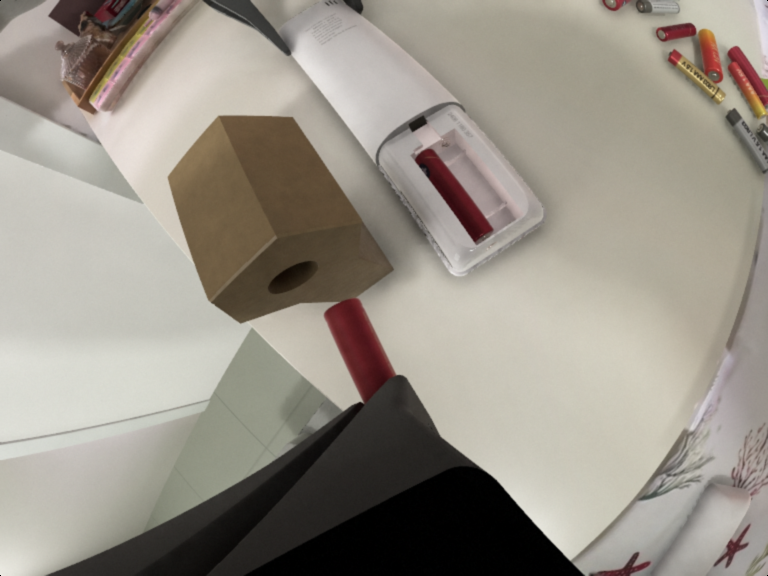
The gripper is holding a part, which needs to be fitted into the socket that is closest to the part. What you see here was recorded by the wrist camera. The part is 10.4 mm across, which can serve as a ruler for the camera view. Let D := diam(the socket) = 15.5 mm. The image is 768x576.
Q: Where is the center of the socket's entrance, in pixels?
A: (293, 278)
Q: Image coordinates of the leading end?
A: (340, 305)
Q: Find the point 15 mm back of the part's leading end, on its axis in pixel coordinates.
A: (366, 359)
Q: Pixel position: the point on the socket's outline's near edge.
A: (287, 268)
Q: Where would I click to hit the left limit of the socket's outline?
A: (268, 292)
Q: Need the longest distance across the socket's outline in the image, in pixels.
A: 57
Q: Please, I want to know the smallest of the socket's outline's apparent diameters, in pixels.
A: 21
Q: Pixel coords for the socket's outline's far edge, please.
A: (299, 286)
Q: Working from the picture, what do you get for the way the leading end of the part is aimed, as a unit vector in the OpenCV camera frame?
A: [-0.43, -0.87, 0.22]
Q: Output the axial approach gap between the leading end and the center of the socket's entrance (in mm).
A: 13.5
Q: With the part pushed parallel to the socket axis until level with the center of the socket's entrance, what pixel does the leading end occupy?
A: (315, 261)
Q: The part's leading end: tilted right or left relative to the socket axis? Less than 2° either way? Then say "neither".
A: right
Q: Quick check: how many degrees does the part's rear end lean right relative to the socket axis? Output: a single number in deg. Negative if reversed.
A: -6
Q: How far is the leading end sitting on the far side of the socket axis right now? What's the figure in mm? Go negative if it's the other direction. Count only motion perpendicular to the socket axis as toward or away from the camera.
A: -2.3
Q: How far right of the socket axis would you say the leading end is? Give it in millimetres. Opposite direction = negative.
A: 7.2
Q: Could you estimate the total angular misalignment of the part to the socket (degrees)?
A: 6
